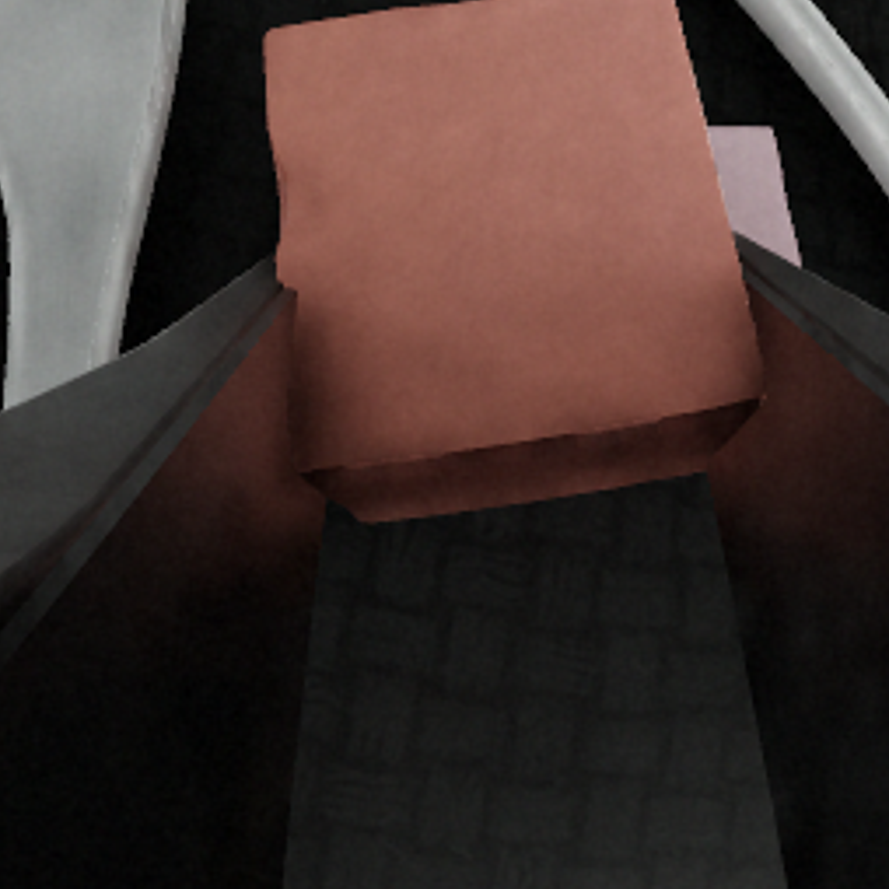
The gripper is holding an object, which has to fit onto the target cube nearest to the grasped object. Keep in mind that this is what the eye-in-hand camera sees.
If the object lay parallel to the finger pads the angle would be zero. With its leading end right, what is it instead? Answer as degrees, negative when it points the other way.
3

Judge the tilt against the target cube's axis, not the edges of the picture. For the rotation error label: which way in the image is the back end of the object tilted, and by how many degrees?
Left, 20°

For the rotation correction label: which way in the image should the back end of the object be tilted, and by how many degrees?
Right, 20°
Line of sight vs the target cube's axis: 32°
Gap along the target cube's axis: 0.0088 m

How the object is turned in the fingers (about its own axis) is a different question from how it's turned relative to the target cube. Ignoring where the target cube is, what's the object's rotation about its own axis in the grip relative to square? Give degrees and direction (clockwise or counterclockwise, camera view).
7° counterclockwise

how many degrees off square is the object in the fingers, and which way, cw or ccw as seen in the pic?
7° ccw
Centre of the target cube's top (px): [673, 253]

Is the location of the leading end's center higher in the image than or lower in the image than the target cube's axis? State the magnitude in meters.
0.0123 m lower

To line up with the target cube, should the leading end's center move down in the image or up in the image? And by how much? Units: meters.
0.0123 m up
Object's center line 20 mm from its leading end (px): [501, 253]
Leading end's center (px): [510, 320]
